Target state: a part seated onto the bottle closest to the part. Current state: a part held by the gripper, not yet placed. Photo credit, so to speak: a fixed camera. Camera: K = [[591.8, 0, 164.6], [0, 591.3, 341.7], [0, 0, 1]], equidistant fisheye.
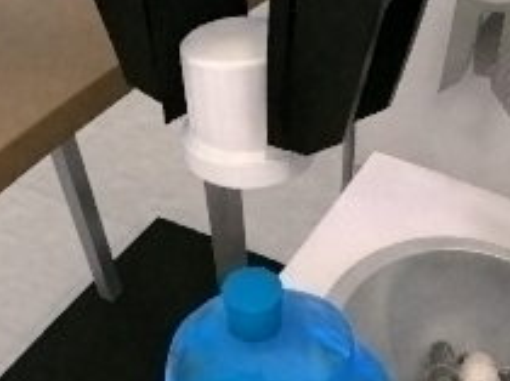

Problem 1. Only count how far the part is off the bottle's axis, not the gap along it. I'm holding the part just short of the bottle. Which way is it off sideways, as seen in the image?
Right.

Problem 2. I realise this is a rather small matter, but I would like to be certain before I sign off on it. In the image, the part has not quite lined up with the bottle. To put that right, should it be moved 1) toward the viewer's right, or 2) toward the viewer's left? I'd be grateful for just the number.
2

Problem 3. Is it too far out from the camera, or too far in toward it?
Too far in toward the camera, 5.4 mm.

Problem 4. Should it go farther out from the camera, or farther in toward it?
Farther out from the camera, 5.4 mm.

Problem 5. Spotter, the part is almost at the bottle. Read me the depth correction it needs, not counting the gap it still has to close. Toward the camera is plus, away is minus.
-5.4 mm
